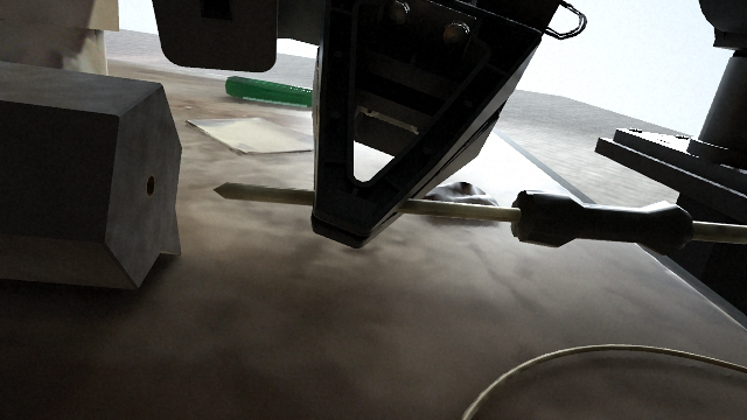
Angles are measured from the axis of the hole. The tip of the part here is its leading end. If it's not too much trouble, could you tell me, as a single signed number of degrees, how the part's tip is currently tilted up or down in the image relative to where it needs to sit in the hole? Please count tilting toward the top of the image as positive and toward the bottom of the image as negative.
-2°
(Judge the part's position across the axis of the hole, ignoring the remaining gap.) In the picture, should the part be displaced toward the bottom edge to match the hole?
Yes
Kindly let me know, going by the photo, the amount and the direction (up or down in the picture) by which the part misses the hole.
Up, 1 mm
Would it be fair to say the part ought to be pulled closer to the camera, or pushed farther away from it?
pulled
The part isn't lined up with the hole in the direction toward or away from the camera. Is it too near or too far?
Too far
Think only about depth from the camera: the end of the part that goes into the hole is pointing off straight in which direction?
Toward the camera
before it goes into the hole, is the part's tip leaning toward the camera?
yes
